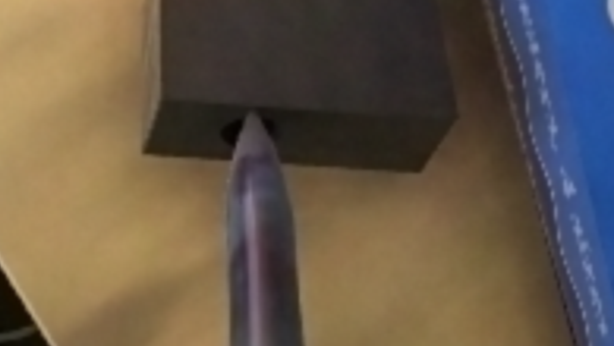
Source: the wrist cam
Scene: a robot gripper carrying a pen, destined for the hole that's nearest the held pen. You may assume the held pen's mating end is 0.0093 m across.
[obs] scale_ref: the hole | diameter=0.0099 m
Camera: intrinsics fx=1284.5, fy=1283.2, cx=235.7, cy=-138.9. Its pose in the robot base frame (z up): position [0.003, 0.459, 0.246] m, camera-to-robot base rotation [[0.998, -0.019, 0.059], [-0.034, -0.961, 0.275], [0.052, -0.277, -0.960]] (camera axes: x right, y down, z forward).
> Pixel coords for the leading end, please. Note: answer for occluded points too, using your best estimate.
(252, 114)
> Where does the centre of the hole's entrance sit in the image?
(251, 133)
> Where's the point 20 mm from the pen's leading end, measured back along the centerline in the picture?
(258, 210)
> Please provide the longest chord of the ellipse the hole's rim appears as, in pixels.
62
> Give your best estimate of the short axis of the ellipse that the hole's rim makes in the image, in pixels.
31
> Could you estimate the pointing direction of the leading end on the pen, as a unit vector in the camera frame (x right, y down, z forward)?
[-0.03, -0.52, 0.85]
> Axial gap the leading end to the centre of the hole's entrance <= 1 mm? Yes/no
yes
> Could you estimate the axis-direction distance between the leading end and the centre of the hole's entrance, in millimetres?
1
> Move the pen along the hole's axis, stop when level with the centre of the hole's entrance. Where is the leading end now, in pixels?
(252, 110)
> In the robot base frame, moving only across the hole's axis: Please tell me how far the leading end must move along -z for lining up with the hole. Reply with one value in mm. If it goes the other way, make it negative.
6
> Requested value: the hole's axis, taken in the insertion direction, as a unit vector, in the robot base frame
[0.00, 0.90, -0.43]
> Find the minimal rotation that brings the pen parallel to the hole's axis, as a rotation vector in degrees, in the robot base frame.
[17, 1, 2]
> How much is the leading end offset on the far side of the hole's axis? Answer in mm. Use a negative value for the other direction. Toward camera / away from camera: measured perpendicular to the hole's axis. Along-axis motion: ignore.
-7
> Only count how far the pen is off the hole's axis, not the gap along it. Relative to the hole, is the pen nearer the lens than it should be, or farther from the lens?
Nearer
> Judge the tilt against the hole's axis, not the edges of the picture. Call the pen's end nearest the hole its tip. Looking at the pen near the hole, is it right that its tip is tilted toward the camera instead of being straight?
No
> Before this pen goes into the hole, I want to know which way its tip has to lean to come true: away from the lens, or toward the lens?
Toward the lens
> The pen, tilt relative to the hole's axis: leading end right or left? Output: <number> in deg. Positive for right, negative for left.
0
